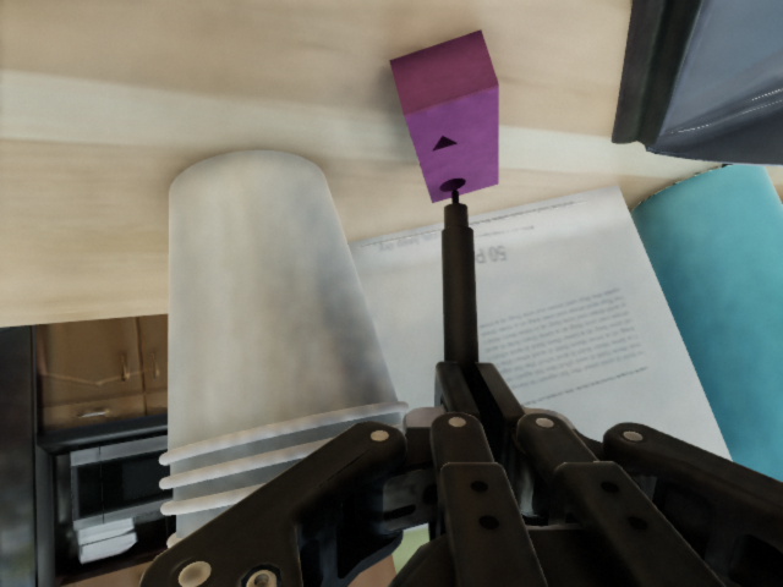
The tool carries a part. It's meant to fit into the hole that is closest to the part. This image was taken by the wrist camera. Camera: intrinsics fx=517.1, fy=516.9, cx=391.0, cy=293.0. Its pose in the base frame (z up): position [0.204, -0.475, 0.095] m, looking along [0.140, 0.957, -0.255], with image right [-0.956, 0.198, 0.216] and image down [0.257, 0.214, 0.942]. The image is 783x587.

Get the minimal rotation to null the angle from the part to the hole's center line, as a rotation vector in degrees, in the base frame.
[-2, -12, 0]
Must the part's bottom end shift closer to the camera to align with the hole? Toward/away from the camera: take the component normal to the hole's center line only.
yes
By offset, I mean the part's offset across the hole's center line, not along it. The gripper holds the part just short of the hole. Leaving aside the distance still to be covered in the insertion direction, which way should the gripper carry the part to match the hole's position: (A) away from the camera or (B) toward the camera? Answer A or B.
B
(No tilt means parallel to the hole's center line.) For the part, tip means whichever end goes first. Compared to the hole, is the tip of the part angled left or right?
Right.
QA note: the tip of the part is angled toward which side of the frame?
Right
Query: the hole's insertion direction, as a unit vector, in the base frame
[0.00, 0.00, -1.00]
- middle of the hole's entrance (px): (452, 185)
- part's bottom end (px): (455, 189)
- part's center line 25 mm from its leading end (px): (457, 257)
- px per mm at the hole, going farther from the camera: 1.2
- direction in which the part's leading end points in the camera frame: [0.00, -0.97, 0.25]
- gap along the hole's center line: 1.1 mm
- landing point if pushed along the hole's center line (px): (454, 187)
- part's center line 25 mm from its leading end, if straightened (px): (473, 255)
